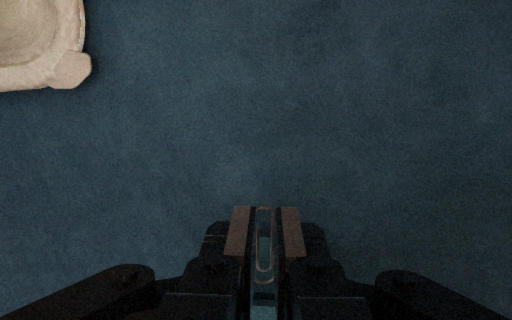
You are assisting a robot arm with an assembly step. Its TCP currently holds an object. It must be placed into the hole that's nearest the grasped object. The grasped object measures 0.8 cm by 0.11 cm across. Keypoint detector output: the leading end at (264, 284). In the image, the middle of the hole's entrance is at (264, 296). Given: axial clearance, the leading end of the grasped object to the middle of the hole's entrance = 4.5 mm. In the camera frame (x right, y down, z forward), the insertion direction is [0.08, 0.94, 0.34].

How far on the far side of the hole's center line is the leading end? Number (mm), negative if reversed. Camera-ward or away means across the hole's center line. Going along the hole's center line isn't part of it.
0.0

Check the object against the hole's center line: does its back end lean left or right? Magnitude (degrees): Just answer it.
Right, 5.0°

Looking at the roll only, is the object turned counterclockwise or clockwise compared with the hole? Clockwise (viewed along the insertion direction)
Counterclockwise

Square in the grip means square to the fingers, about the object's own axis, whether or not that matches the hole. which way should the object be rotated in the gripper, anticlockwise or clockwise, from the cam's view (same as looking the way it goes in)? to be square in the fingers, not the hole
clockwise
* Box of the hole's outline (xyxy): [248, 291, 281, 300]
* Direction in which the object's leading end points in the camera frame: [0.00, 0.93, 0.36]
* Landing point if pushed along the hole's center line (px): (265, 296)
